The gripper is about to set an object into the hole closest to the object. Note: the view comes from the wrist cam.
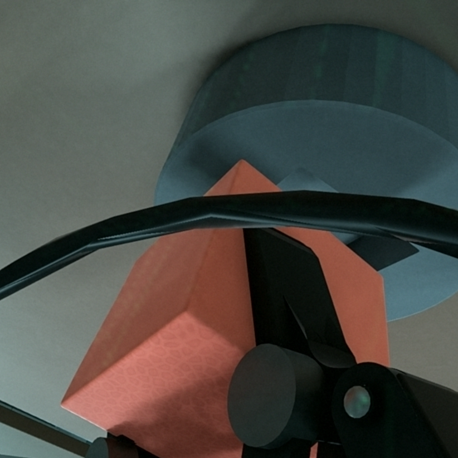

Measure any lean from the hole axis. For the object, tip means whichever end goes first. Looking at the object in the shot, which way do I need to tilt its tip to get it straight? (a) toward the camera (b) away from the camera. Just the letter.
a

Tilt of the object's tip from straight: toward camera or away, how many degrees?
Away, 12°

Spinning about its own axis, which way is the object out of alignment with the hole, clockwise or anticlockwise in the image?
It's out clockwise.

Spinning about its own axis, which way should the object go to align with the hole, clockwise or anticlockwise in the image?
It should go anticlockwise.

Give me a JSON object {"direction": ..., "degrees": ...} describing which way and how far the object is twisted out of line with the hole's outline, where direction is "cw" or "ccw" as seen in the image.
{"direction": "cw", "degrees": 3}

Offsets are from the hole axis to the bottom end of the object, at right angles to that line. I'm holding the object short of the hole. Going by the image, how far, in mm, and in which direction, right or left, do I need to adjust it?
19 mm, right

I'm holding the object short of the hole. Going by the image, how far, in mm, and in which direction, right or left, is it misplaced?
19 mm, left

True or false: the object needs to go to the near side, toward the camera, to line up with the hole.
False

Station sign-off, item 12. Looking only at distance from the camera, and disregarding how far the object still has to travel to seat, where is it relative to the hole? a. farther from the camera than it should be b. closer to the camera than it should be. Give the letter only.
b
